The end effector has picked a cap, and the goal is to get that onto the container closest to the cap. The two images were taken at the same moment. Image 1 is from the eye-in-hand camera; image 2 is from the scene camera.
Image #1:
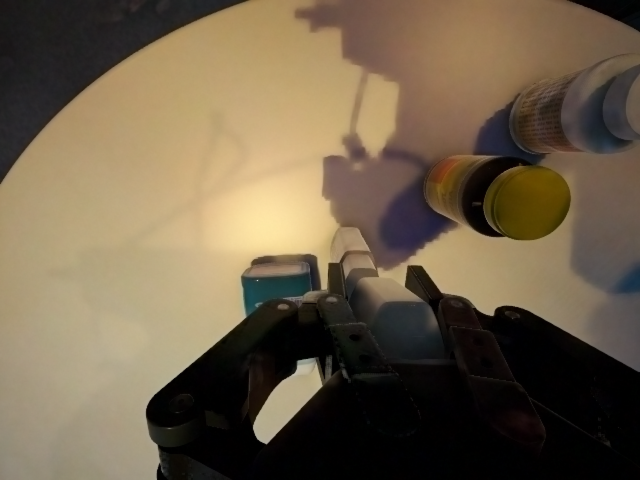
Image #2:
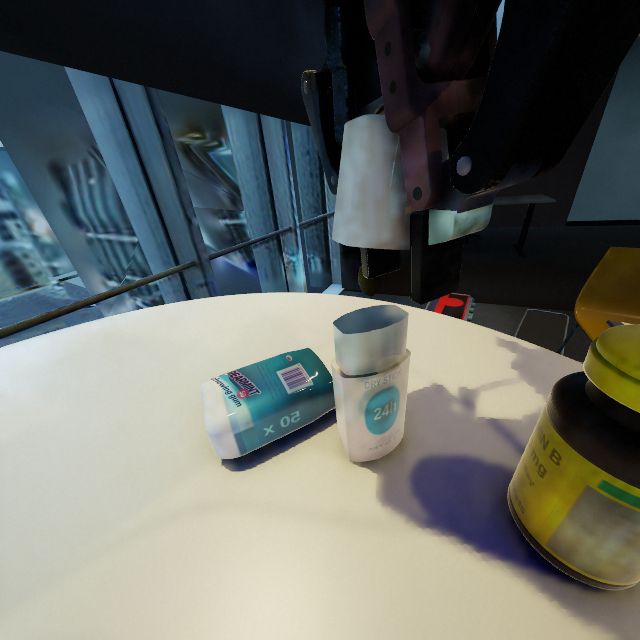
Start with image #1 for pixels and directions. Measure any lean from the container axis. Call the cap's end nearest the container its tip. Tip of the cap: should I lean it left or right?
Right.

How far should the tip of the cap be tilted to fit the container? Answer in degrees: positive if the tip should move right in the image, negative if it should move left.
+5.7°

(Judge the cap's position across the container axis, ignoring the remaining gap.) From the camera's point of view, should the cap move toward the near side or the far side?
Toward the far side.

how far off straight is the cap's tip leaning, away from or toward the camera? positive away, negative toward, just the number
+9.8°

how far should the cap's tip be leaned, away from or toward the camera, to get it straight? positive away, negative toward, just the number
-9.8°

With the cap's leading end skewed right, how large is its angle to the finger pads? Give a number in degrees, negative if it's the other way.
-2.7

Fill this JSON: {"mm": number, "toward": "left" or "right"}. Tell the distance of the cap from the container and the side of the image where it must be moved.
{"mm": 2.8, "toward": "left"}

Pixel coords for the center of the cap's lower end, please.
x=375, y=325

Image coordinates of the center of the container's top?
x=361, y=300

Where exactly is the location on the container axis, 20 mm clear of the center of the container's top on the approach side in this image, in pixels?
x=366, y=317

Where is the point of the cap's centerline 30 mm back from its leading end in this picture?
x=392, y=352

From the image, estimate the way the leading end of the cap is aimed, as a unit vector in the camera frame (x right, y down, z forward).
[-0.05, -0.07, 1.00]

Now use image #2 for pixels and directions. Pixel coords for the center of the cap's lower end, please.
x=381, y=243

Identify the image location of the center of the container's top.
x=371, y=317

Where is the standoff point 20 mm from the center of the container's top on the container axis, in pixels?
x=370, y=281

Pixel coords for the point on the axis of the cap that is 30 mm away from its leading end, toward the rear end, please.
x=396, y=168

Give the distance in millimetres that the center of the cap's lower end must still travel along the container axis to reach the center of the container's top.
37.9 mm

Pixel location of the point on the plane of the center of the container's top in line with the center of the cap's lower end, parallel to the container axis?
x=380, y=315

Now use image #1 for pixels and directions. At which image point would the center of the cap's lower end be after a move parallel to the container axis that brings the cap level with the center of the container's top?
x=364, y=291
